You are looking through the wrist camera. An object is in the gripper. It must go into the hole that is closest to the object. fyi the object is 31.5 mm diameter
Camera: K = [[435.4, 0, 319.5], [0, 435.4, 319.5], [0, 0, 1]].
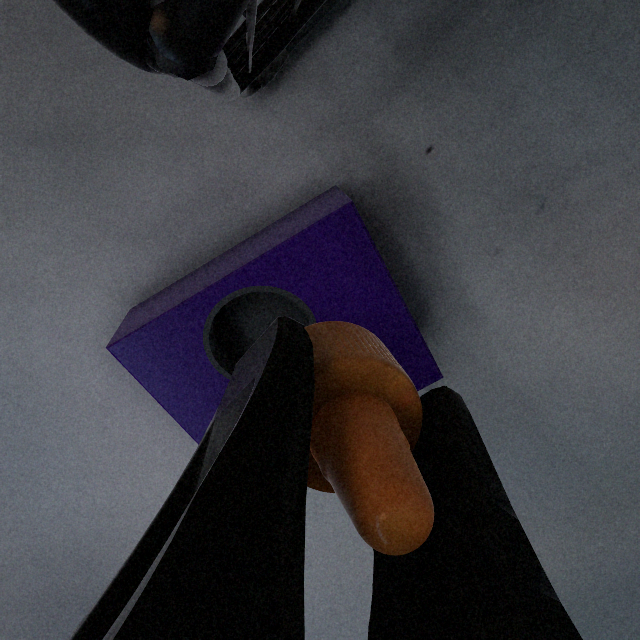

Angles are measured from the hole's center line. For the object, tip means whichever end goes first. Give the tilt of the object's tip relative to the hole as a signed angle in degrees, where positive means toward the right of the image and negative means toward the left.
-5.4°
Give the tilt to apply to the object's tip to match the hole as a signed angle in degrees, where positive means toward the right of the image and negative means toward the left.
+5.4°
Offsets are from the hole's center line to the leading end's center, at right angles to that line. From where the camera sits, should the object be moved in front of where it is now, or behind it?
behind
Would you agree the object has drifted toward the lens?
Yes
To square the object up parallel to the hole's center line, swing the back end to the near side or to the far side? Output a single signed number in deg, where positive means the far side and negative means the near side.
6.4
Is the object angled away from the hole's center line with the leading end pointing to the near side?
No
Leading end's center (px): [328, 384]
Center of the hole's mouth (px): [261, 339]
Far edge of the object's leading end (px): [334, 441]
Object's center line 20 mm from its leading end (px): [352, 431]
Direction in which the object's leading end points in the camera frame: [-0.21, -0.31, 0.93]
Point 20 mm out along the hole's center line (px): [262, 374]
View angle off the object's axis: 30.0 degrees
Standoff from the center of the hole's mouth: 38 mm
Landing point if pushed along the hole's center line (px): [310, 315]
